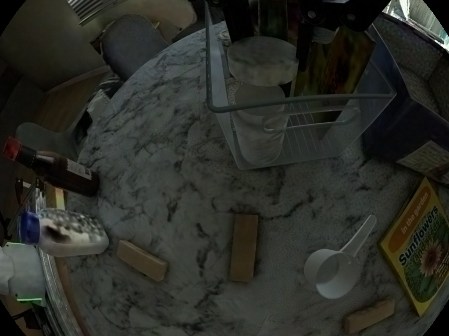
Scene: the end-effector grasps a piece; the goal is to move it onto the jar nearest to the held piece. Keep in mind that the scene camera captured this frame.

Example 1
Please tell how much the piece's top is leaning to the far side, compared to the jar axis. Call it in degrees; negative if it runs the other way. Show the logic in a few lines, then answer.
Bottom at (263, 66)
10 mm back along its center line: (263, 54)
If it were straight, that would be at (262, 54)
The difference has a component of 0.8 px to the far side
At about 0.83 px/mm, that's 0.8 / 0.83 = 1.0 mm
Its top leans asin(1.0 / 10) = 6° that way, so its bottom points to the near side
So: +6
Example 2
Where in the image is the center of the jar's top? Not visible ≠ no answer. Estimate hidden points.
(259, 95)
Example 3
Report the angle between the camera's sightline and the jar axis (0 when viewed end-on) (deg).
42
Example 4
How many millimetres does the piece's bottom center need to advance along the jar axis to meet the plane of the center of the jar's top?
28.9 mm
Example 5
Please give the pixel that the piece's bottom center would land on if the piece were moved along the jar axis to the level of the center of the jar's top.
(263, 93)
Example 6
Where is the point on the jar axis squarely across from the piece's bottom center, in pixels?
(258, 68)
